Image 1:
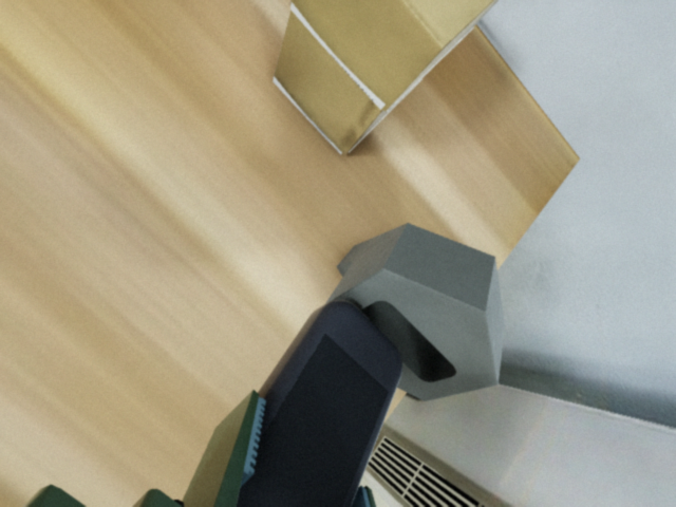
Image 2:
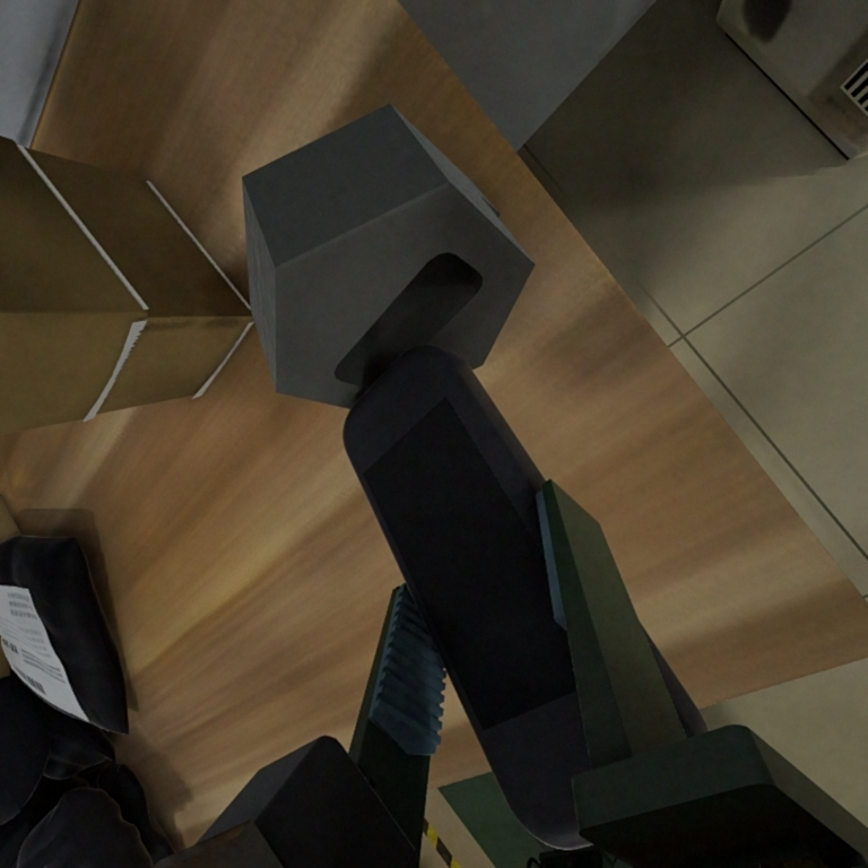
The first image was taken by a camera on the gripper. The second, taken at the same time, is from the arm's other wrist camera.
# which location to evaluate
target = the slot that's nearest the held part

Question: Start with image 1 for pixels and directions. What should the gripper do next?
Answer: Swing the held part's back end 4° to the near side, pivoting on its leading end. Move the held part 26 mm right and 2 mm to the far side. Then guide it straight in.

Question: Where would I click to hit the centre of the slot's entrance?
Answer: [406, 343]

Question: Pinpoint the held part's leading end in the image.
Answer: [365, 326]

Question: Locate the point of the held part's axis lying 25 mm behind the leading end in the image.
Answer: [348, 359]

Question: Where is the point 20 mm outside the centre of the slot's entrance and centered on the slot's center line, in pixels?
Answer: [396, 369]

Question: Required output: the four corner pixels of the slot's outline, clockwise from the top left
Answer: [353, 314], [384, 296], [461, 374], [425, 384]

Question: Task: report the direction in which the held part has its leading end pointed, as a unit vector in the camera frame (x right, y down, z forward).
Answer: [0.44, -0.61, 0.67]

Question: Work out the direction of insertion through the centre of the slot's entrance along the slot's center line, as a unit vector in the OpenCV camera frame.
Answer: [0.41, -0.56, 0.72]

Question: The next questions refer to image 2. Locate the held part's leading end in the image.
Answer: [390, 382]

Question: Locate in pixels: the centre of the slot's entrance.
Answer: [406, 329]

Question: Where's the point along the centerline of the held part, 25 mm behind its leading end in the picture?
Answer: [416, 429]

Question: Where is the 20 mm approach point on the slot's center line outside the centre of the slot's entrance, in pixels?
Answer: [426, 368]

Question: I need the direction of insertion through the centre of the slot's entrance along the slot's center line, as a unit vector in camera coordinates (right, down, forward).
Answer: [-0.39, -0.80, 0.45]

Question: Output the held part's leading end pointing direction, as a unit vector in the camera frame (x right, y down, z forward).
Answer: [-0.45, -0.79, 0.40]

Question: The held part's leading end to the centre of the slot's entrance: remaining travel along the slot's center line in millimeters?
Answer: 4 mm

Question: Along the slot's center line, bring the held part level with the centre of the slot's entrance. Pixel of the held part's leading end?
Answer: [387, 376]

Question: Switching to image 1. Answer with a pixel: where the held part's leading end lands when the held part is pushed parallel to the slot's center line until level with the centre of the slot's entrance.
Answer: [367, 322]

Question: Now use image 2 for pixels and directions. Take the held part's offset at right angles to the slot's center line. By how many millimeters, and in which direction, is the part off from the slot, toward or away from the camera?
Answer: 21 mm away from the camera
